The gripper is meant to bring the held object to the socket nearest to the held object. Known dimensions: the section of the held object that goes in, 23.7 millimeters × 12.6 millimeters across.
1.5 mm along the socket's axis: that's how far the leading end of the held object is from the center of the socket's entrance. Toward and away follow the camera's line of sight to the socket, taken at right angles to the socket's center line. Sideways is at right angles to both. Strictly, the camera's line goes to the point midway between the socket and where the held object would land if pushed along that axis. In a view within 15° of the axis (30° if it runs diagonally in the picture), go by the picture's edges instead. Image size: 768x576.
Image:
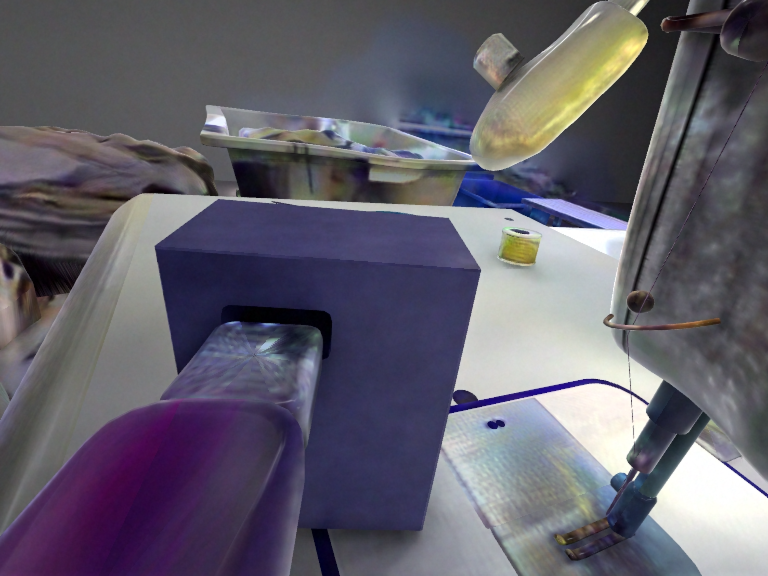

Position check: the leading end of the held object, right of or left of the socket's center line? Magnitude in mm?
Left, 0.2 mm
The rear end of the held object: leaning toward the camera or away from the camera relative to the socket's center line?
Toward
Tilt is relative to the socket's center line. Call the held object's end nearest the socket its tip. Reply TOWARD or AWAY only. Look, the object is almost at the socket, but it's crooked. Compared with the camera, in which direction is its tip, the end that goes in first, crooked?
AWAY
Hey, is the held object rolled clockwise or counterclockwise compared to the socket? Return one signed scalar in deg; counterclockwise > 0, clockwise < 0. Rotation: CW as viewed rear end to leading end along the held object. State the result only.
0
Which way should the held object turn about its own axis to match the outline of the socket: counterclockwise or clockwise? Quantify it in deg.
0°
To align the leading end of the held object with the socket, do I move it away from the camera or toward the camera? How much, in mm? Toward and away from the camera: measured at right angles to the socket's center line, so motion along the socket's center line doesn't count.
Toward, 1.8 mm
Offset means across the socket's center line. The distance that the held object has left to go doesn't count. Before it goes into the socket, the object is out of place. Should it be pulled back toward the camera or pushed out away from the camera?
Pulled back
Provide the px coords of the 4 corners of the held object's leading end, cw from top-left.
(224, 318), (320, 322), (319, 366), (226, 362)
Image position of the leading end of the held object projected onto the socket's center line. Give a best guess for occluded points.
(276, 337)
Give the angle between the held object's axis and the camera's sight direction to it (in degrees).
30°
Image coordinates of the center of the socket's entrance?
(277, 333)
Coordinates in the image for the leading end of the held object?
(273, 343)
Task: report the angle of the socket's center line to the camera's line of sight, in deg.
36°
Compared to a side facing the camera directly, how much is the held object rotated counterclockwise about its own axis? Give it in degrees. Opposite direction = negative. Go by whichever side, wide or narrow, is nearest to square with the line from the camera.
22
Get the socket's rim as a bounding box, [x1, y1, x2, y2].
[219, 304, 332, 360]
